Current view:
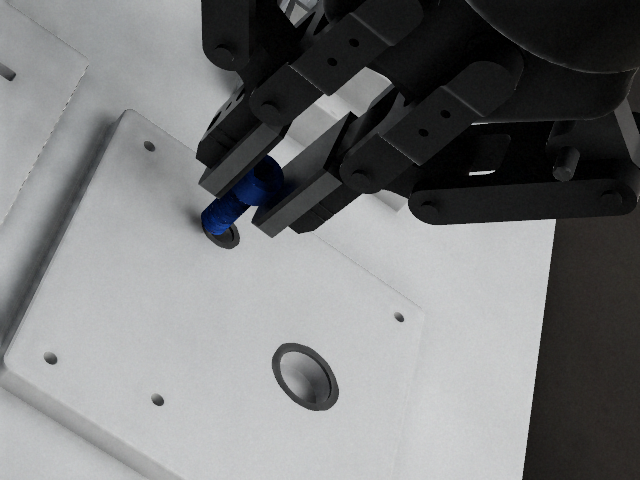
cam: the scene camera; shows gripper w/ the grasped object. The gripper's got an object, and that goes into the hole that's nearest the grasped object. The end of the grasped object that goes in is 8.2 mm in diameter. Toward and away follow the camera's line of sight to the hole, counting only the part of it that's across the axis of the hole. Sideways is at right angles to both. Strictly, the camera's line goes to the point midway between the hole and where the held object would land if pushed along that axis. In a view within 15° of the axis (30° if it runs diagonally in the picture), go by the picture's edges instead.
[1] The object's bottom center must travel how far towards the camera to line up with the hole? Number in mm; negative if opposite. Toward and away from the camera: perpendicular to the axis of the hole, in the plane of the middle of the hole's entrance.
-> -5

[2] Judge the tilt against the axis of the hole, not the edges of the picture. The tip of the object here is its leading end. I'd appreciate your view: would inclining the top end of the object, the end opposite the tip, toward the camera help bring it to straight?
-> No

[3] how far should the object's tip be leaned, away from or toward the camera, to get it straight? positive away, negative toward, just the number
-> -8°

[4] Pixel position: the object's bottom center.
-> [212, 222]

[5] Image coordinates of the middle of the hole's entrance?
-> [221, 230]

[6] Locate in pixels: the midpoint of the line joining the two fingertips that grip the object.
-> [259, 176]

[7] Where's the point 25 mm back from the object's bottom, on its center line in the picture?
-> [258, 177]

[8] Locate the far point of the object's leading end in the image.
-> [220, 214]

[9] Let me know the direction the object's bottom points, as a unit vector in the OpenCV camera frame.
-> [-0.54, 0.48, 0.69]

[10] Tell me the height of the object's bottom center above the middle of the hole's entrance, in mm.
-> 4 mm

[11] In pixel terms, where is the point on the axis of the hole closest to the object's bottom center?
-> [229, 221]

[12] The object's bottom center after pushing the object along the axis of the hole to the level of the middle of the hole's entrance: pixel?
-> [204, 230]
